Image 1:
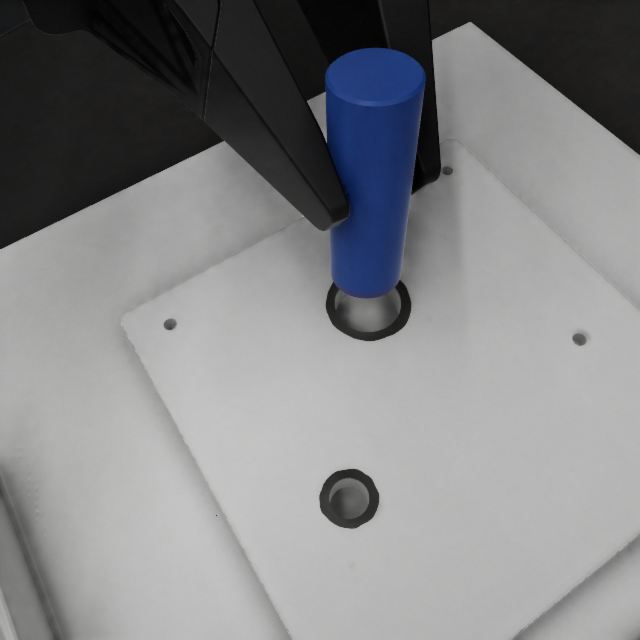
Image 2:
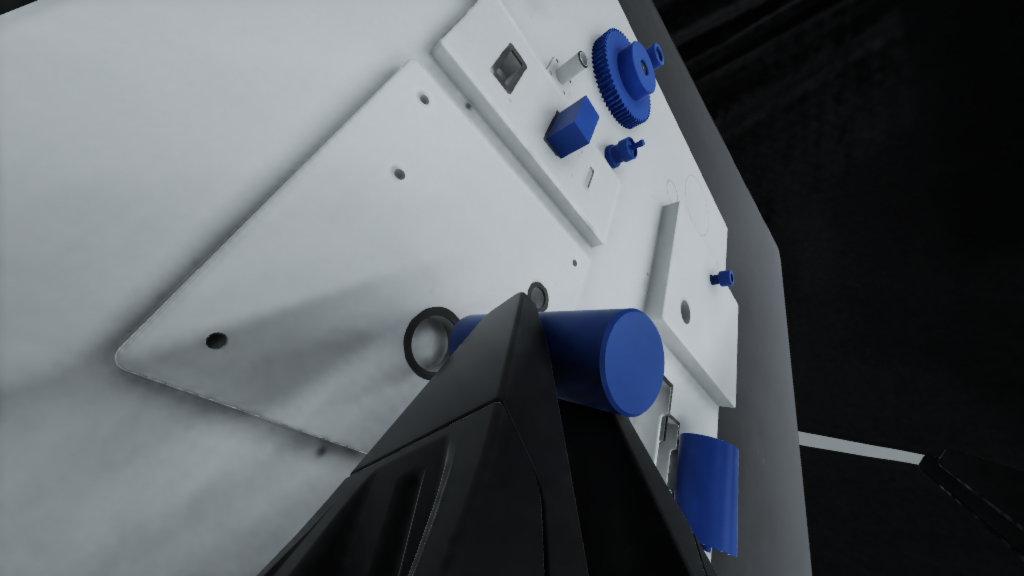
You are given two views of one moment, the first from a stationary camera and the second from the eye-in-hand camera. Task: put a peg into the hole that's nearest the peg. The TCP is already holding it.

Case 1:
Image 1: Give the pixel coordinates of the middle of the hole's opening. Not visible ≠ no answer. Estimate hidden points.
[367, 302]

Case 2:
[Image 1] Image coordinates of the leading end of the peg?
[365, 272]

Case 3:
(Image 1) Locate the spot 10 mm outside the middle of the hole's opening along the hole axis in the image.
[369, 282]

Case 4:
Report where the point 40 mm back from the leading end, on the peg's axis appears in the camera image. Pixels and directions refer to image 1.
[373, 123]

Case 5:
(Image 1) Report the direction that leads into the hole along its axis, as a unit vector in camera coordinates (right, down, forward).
[0.04, 0.47, 0.88]

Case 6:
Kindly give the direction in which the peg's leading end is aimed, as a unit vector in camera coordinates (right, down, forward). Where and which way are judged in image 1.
[0.03, 0.58, 0.82]

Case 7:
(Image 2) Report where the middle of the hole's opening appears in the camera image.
[437, 343]

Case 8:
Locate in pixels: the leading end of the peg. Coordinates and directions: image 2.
[474, 344]

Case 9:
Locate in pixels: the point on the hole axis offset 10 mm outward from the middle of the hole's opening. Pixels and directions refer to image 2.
[455, 343]

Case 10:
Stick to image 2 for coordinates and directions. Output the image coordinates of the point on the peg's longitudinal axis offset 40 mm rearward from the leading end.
[588, 356]

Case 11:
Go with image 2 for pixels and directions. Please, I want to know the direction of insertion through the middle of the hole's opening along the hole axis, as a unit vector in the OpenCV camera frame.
[-0.67, 0.13, 0.73]

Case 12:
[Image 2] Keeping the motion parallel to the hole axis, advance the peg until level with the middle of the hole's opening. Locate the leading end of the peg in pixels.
[442, 344]

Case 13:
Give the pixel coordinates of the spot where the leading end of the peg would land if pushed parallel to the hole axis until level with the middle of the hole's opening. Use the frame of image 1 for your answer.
[363, 307]

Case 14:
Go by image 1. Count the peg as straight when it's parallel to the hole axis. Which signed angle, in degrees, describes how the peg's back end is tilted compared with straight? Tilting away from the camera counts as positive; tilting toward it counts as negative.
+7°

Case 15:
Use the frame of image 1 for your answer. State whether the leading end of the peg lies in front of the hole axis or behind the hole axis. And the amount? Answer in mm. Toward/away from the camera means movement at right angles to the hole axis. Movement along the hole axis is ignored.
in front, 1.5 mm

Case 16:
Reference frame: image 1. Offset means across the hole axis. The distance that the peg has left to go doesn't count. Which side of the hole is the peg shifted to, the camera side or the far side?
The camera side, 1.5 mm.

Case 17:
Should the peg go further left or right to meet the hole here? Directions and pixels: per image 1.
right

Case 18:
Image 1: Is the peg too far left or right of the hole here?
left

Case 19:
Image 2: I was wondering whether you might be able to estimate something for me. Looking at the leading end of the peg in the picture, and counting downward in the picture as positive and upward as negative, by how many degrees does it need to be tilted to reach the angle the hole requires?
+3°

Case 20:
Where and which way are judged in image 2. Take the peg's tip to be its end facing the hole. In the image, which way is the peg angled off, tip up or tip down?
Tip up
